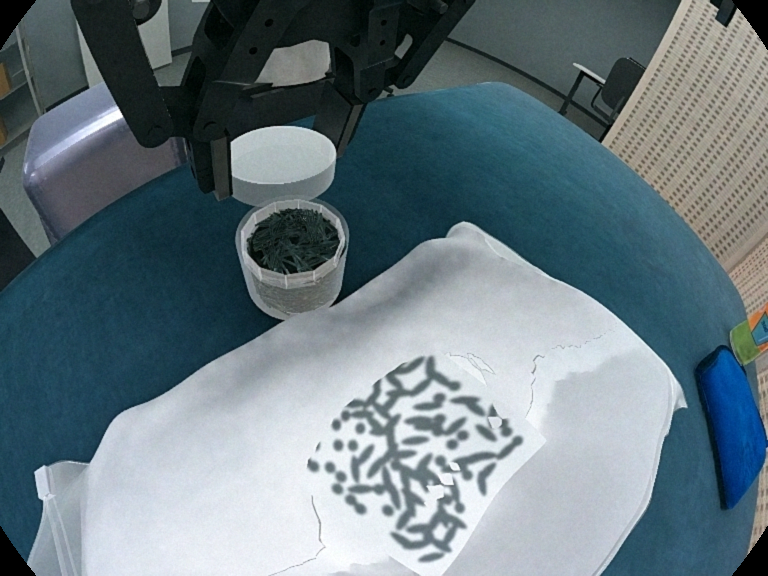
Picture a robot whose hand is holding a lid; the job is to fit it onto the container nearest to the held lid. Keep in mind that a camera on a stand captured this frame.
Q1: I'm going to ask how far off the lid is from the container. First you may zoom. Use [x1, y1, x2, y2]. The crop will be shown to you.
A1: [180, 110, 410, 340]
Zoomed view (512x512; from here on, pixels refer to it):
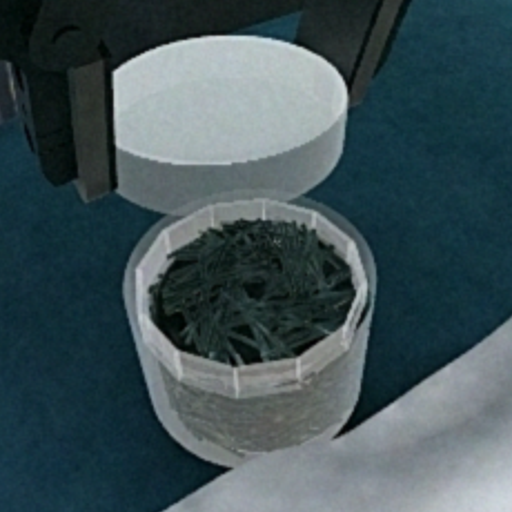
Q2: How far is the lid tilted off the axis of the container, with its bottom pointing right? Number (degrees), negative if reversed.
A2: 0
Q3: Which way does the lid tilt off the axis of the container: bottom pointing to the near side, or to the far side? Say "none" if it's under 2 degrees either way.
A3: none
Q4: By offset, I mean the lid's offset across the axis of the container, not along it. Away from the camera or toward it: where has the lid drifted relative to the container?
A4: Away from it
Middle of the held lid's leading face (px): (220, 137)
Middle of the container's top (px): (249, 275)
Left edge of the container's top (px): (133, 285)
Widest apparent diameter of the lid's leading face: 246 px
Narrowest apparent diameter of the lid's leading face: 138 px
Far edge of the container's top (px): (244, 198)
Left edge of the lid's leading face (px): (98, 147)
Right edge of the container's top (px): (364, 267)
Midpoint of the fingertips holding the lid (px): (212, 109)
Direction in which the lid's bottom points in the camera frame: [-0.19, 0.57, 0.80]
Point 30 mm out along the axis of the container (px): (246, 155)
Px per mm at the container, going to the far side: 3.6
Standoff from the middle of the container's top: 12.8 mm
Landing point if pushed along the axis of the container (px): (221, 182)
